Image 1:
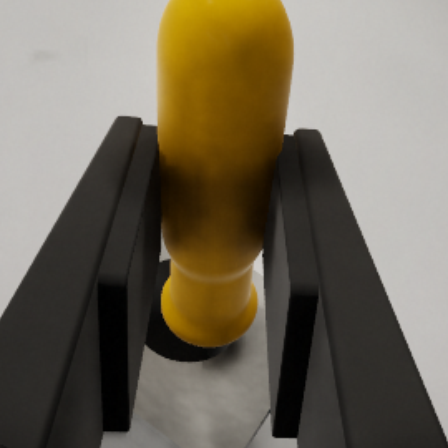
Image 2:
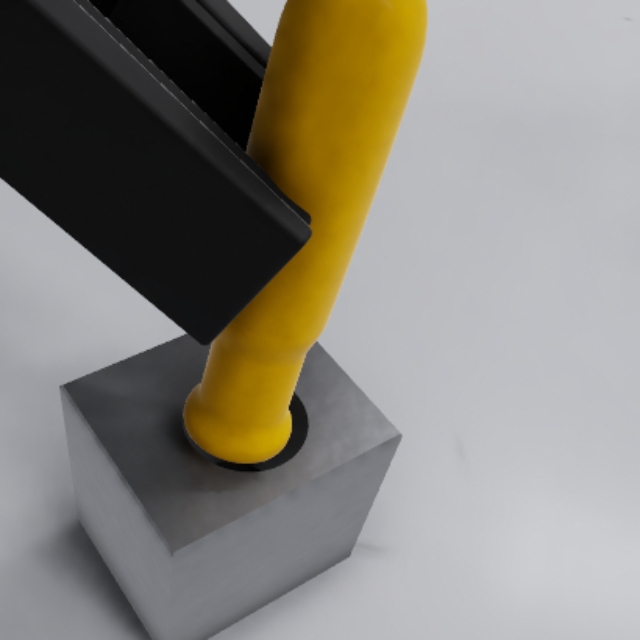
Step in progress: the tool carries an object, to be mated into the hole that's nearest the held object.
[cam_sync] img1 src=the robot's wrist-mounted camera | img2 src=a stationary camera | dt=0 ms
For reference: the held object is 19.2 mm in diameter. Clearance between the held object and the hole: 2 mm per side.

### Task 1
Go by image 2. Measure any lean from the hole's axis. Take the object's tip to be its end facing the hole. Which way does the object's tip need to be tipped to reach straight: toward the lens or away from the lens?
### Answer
Away from the lens, by 9.2°.

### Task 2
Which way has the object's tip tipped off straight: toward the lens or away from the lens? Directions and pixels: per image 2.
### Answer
Toward the lens, by 9.2°.

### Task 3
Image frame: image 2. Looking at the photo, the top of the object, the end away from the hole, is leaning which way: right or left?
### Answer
right

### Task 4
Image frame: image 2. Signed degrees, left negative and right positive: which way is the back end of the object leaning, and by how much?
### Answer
+5.8°

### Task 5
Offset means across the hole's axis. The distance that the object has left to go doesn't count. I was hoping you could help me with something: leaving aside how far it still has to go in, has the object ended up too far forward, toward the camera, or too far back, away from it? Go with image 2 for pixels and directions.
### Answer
forward

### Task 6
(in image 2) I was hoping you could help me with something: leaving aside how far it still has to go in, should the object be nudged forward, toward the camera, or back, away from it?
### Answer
back

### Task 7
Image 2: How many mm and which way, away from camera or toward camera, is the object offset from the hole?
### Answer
4 mm toward the camera.

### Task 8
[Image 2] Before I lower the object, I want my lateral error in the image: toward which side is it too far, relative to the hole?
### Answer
The left.
